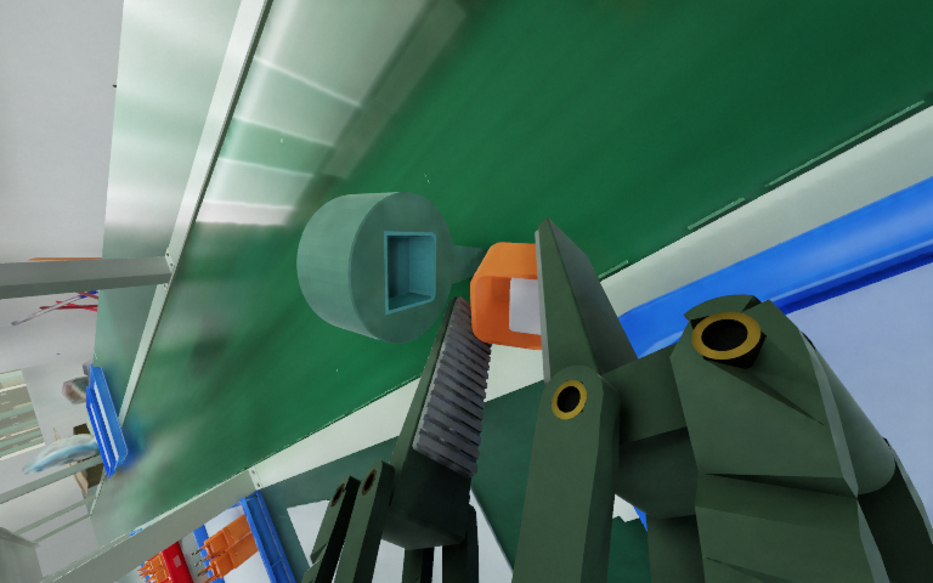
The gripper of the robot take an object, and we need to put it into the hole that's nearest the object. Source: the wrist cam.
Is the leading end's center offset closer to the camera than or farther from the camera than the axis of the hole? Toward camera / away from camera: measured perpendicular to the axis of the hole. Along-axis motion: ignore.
farther
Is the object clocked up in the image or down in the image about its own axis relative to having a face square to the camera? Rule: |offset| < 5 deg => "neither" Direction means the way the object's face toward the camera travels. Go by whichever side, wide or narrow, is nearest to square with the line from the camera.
down
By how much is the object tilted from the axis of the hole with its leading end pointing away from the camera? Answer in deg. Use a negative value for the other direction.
-15
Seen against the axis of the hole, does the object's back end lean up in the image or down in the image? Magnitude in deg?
up, 3 deg
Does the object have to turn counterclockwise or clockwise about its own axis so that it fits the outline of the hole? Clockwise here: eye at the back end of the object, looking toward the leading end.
clockwise
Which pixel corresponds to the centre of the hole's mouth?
x=413, y=270
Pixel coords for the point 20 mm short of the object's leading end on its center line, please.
x=527, y=292
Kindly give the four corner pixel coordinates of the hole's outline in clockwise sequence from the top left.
x=386, y=235, x=434, y=235, x=433, y=298, x=388, y=310
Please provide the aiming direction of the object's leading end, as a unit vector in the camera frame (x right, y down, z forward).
[-0.96, -0.10, 0.27]
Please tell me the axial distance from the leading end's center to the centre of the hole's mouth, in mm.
36.7 mm
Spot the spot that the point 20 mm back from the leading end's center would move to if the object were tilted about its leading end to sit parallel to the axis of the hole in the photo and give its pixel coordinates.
x=524, y=294
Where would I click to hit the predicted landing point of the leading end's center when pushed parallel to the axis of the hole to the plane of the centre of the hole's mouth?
x=416, y=278
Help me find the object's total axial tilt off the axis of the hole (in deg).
16 deg
